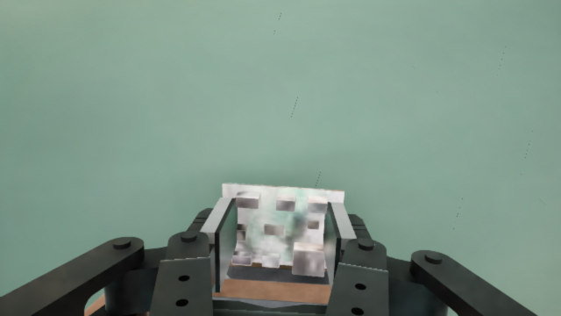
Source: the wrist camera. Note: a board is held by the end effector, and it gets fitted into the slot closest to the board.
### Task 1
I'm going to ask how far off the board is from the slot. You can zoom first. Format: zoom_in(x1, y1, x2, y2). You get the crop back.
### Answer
zoom_in(150, 76, 390, 316)
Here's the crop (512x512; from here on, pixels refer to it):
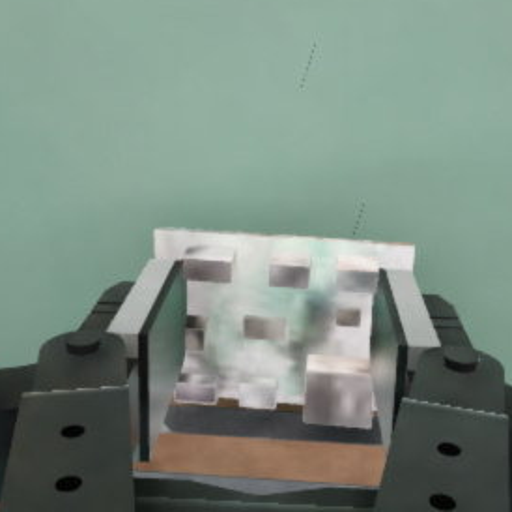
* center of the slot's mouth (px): (276, 424)
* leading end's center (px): (276, 410)
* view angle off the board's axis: 54.8°
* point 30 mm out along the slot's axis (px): (278, 284)
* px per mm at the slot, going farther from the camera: 2.2
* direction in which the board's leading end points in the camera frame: [-0.03, 0.95, 0.32]
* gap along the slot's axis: 1.9 mm
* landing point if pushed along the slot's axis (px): (275, 419)
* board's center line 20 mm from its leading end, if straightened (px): (277, 319)
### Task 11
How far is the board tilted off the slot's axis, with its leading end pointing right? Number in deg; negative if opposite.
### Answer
-0.8
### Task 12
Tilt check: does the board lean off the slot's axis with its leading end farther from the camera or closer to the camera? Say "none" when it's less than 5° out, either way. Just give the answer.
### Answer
farther
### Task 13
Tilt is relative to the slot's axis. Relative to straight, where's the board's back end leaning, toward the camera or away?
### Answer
It's leaning toward the camera.
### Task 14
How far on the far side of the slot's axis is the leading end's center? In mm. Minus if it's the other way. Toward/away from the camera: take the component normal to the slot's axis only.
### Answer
2.4
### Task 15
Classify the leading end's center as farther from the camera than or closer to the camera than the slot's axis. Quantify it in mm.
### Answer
2.4 mm farther
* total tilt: 10.0°
